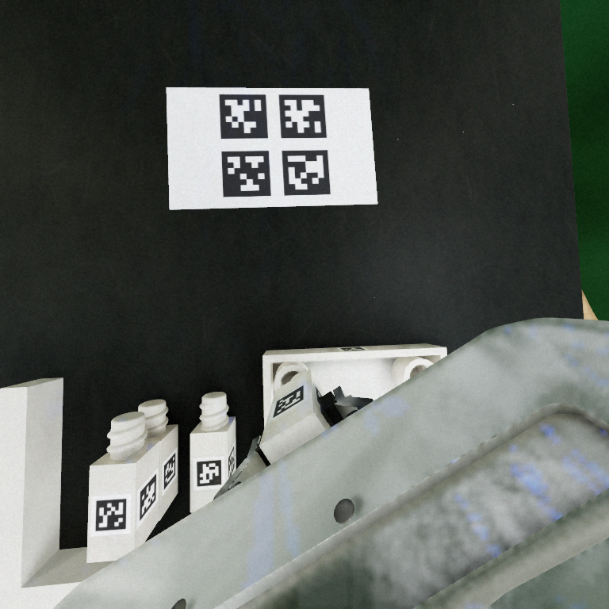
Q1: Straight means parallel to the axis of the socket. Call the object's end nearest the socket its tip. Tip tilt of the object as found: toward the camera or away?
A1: As found, the tip is tilted 6° toward the camera.
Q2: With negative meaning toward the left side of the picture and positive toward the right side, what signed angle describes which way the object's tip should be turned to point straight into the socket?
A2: -4°
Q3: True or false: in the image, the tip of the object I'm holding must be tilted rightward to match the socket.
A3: False
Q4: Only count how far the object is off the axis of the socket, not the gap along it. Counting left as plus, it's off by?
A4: -8 mm
